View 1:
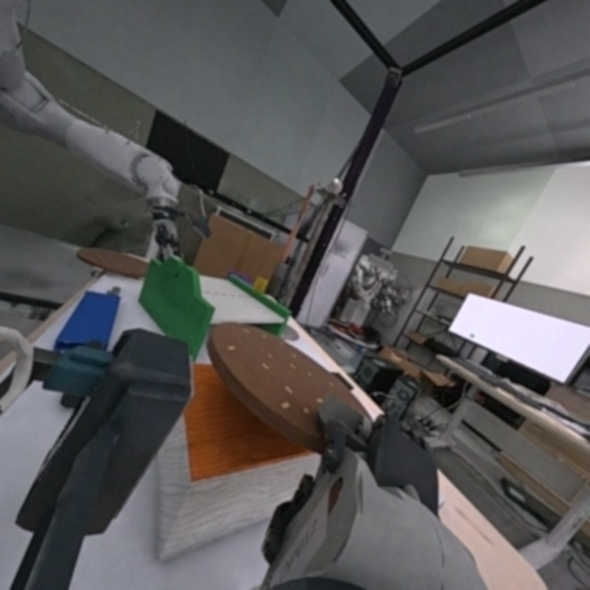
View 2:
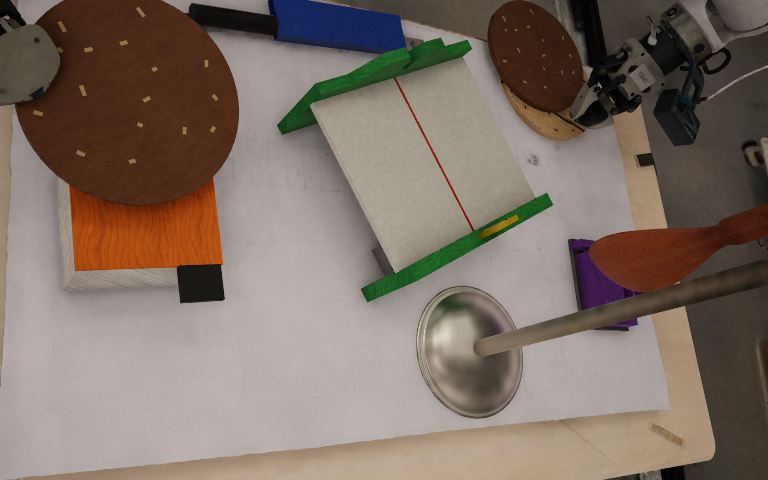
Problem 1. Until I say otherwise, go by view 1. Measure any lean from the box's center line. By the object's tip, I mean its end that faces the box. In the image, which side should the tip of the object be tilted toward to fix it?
Right
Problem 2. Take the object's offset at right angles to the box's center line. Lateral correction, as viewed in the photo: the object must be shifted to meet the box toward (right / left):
Right
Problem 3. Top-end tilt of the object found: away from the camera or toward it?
The top end is tilted 9° away from the camera.
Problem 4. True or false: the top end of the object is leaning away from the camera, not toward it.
True
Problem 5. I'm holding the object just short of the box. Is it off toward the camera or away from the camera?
It's off toward the camera.
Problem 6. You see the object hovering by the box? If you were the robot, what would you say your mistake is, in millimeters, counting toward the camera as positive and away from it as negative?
+25 mm
